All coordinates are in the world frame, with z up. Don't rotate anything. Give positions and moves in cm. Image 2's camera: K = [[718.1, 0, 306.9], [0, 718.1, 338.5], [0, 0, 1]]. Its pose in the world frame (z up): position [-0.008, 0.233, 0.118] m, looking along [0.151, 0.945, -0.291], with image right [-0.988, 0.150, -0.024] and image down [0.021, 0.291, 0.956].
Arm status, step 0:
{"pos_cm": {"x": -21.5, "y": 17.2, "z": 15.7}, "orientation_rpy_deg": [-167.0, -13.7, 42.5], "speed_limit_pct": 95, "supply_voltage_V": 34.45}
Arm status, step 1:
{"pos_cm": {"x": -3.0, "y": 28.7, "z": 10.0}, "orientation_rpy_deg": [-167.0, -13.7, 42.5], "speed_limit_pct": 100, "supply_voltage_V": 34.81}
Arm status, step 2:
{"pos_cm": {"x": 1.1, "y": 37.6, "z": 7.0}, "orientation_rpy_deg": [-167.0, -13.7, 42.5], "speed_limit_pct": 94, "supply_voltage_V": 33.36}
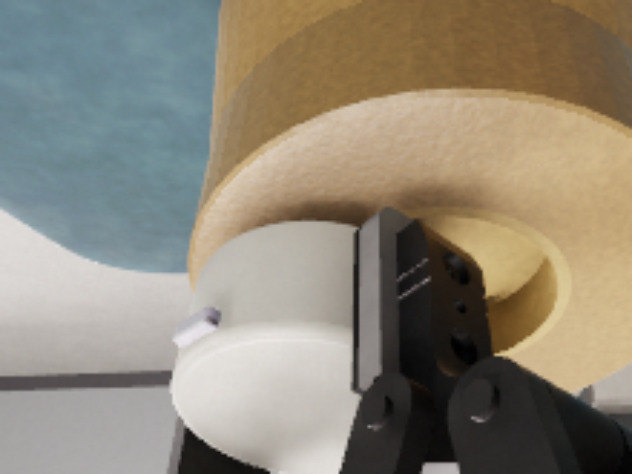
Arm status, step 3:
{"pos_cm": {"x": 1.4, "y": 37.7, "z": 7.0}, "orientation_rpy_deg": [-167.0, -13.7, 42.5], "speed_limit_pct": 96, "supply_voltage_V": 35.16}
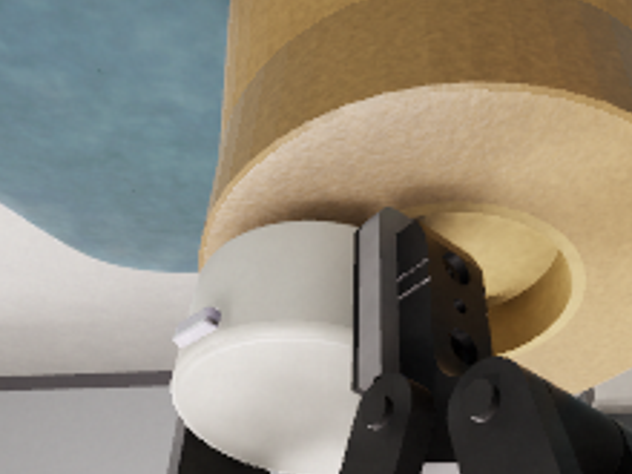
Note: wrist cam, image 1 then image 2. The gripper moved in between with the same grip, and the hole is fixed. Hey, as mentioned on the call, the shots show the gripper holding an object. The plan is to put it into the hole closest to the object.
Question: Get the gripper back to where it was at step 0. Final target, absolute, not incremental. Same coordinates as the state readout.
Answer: {"x": -21.5, "y": 17.2, "z": 15.7}
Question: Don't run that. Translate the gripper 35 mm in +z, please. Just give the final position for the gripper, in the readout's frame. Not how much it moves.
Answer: {"x": 1.4, "y": 37.7, "z": 10.5}
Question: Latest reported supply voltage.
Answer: 35.16 V
